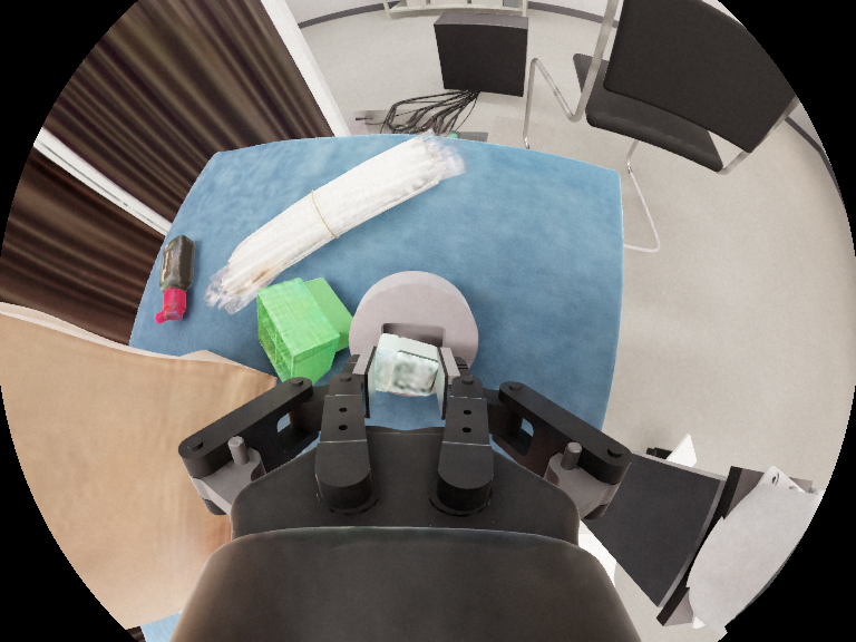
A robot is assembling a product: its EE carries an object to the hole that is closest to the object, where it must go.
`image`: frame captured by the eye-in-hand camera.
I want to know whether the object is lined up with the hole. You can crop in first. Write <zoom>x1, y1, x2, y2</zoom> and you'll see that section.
<zoom>340, 280, 490, 430</zoom>
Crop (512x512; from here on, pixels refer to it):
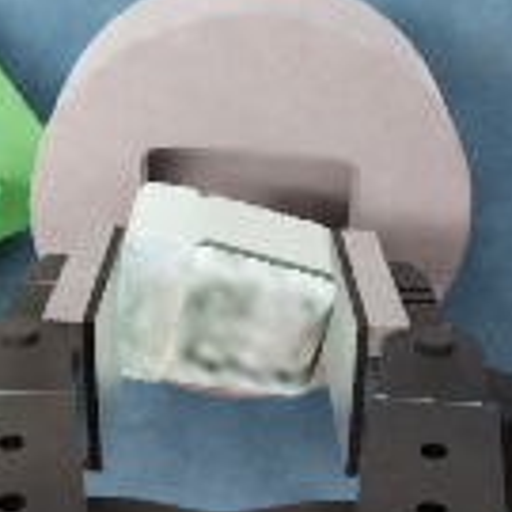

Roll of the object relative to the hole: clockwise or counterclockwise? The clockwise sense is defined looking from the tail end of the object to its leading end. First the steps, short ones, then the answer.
Across its leading end, its midline runs from (128, 244) to (318, 281)
Matched to the hole, that would run from (126, 262) to (321, 264)
So it's rolled about 12° clockwise
Final answer: clockwise

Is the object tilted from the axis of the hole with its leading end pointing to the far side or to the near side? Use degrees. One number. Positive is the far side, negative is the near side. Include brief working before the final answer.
If it were straight, the object would be seen about 32° from end-on
It's seen about 28° from end-on
Its tail end leans 32 - 28 = 4° to the near side, so its leading end points to the far side
Final answer: 4

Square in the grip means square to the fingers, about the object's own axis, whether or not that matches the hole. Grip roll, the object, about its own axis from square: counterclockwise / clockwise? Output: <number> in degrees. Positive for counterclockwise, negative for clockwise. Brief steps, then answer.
Across its leading end, its midline runs from (128, 244) to (318, 281)
Square in the fingers, that would run from (126, 260) to (321, 265)
So it's rolled about 11° clockwise
Final answer: -11
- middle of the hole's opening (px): (250, 225)
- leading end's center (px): (224, 263)
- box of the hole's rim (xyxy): [140, 146, 361, 297]
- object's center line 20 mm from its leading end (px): (222, 327)
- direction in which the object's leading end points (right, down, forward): [-0.05, -0.36, 0.93]
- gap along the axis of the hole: 12.5 mm
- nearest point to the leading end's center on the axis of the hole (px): (250, 263)
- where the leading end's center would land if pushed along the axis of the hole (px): (225, 225)
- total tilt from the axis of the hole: 4 degrees
